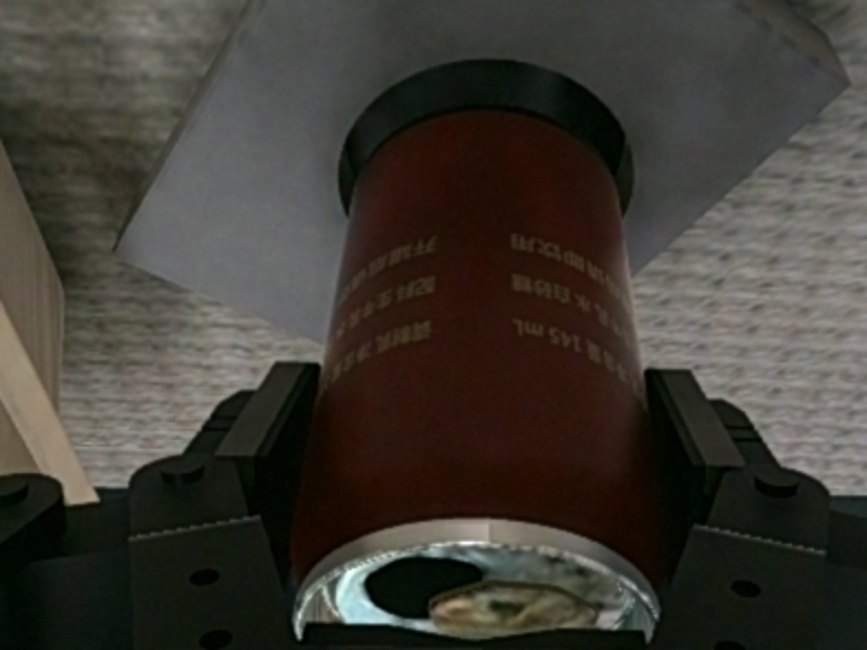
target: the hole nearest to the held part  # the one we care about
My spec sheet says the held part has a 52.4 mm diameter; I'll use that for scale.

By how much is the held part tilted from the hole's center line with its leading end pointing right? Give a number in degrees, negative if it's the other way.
1

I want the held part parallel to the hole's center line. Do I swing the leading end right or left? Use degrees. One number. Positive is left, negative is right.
1

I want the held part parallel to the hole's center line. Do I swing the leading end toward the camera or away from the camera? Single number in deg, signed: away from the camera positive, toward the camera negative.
-1

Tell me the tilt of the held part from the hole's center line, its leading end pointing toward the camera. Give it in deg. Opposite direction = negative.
-1

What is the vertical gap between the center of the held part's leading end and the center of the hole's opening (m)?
0.0012

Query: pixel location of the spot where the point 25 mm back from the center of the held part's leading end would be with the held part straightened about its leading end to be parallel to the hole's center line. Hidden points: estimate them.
[487, 304]

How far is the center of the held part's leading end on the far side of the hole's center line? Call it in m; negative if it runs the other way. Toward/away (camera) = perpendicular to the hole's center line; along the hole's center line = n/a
0.0056

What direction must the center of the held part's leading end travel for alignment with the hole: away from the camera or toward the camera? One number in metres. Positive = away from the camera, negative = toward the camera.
-0.0056

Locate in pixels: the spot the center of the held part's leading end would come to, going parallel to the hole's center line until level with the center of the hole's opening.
[485, 210]

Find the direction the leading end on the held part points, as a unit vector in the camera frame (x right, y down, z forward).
[0.02, -0.69, 0.72]

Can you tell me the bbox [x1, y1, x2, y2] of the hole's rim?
[337, 58, 633, 291]

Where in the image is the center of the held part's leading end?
[485, 213]

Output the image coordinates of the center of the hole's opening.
[485, 187]

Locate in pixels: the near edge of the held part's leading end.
[482, 100]
